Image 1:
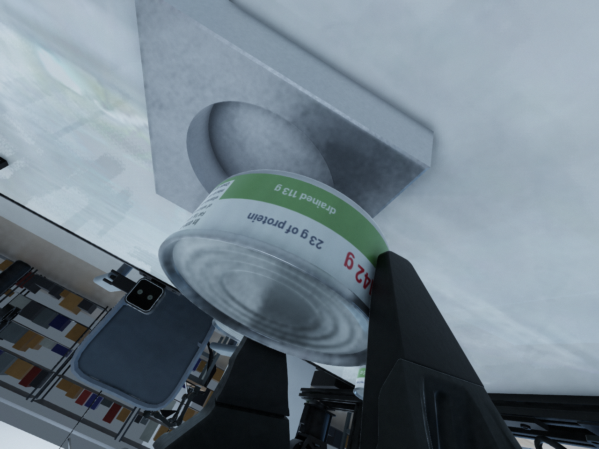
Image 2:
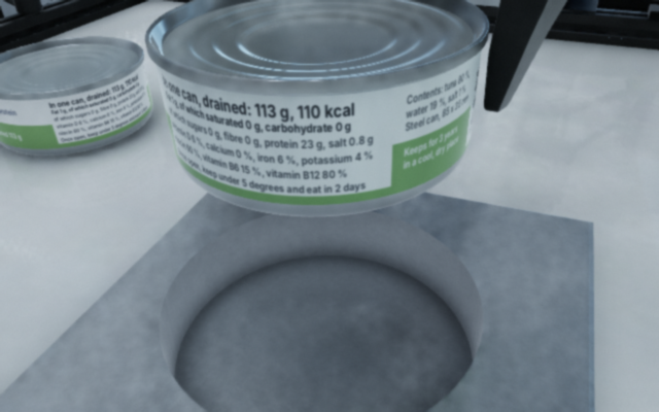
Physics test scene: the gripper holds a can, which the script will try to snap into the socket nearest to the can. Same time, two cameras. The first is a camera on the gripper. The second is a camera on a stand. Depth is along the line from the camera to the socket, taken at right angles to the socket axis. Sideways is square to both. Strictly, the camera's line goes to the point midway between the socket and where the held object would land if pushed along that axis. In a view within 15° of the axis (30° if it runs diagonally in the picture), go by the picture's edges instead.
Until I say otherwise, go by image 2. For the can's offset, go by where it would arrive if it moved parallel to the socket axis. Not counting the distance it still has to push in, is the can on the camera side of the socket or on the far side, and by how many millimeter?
On the far side, 34.0 mm.
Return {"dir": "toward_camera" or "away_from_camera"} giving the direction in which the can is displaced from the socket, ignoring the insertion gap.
{"dir": "away_from_camera"}
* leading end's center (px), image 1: (296, 242)
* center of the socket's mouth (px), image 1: (257, 181)
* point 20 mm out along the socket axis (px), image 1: (239, 206)
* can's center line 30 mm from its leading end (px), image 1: (268, 302)
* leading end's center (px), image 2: (322, 140)
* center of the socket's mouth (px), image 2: (320, 296)
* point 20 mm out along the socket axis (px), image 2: (318, 238)
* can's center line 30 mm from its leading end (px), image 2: (317, 37)
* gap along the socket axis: 29.8 mm
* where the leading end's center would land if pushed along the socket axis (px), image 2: (325, 222)
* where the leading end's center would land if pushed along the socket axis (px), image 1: (317, 199)
